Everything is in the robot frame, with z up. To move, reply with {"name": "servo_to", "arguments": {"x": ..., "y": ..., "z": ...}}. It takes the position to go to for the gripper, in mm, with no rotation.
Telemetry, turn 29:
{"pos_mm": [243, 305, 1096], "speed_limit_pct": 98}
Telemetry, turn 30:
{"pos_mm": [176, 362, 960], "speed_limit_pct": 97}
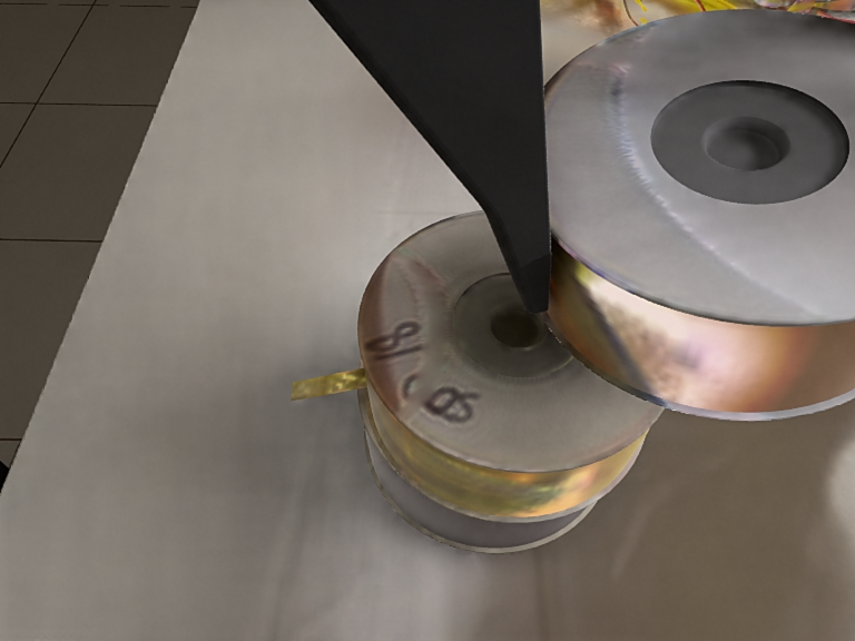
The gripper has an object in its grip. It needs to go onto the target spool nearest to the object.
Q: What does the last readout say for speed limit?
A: 97%
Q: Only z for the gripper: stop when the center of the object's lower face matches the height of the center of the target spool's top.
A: {"name": "servo_to", "arguments": {"x": 176, "y": 362, "z": 934}}
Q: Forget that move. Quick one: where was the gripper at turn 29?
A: [243, 305, 1096]
